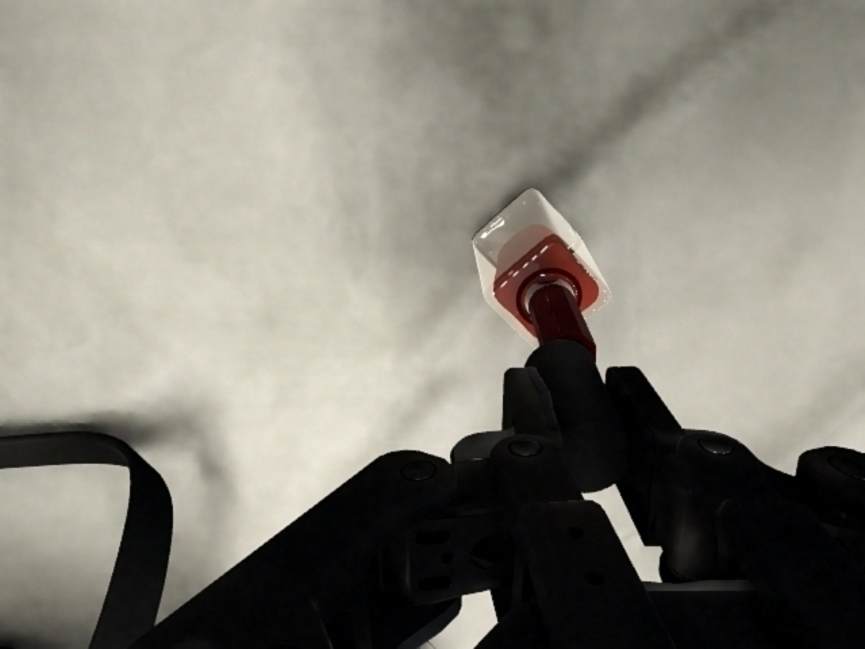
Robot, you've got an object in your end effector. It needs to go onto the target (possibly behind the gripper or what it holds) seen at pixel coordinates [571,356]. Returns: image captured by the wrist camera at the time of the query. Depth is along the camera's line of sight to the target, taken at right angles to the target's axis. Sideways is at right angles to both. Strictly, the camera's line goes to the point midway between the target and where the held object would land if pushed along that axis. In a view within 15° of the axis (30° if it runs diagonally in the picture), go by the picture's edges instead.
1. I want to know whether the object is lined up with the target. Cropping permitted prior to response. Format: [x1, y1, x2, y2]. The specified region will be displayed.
[450, 320, 640, 510]
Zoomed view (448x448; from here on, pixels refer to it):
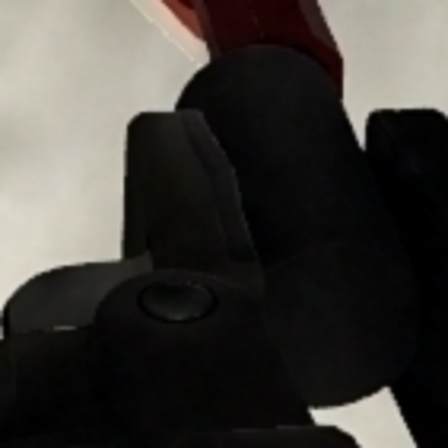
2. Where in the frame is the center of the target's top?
(284, 85)
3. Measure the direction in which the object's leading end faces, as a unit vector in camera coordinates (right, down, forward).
[-0.02, -0.45, 0.89]
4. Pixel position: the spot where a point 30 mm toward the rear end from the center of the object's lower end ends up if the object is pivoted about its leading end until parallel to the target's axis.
(318, 302)
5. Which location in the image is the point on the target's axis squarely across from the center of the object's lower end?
(293, 107)
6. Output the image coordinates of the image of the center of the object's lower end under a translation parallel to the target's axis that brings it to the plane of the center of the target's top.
(248, 97)
